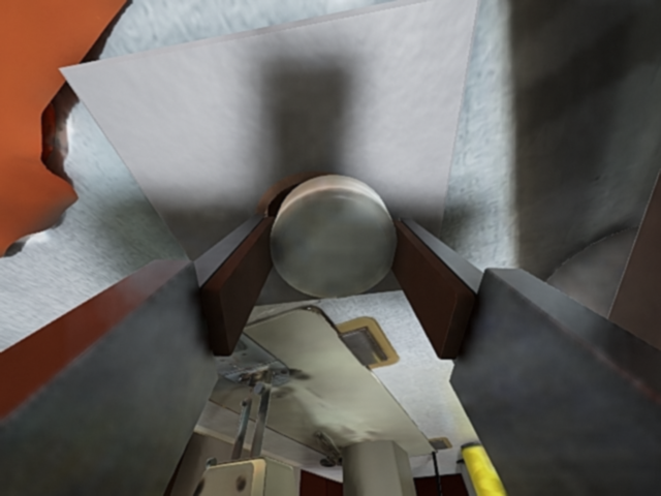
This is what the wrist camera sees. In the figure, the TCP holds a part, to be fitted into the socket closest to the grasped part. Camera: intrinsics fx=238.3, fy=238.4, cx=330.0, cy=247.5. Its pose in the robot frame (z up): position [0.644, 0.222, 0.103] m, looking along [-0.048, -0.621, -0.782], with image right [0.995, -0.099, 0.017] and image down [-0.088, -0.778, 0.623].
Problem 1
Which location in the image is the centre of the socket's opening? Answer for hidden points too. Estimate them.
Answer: (317, 232)
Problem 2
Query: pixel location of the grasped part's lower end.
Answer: (332, 229)
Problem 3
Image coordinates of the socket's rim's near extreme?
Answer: (316, 180)
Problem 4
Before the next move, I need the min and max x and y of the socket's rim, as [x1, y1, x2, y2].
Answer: [263, 181, 371, 270]
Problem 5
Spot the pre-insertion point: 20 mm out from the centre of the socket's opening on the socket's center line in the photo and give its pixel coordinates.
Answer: (316, 266)
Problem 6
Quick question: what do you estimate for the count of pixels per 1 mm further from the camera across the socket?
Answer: 2.1
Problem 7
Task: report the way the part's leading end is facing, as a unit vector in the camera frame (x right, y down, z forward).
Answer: [-0.02, -0.55, 0.83]
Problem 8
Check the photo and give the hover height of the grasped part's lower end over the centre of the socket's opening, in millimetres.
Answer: 4.2 mm
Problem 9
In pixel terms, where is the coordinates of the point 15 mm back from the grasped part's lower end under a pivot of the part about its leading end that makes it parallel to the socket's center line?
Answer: (333, 255)
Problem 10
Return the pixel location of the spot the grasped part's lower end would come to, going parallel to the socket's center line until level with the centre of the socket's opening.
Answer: (332, 223)
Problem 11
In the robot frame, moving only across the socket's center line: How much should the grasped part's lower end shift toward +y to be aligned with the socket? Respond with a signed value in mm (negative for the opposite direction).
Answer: -3.5
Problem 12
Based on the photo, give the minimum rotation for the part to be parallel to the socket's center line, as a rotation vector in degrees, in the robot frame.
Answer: [5, 0, 0]
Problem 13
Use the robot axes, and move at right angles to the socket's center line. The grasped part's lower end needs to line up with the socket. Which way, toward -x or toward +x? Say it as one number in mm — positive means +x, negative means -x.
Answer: -6.3
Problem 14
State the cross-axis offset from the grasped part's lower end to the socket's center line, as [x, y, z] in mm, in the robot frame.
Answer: [-6.3, -3.5, 0.0]
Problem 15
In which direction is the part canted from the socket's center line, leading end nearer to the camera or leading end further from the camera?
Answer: Further
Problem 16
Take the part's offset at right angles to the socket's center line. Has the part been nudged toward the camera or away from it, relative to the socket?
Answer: Toward it
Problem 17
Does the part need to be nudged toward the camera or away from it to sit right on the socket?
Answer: Away from it
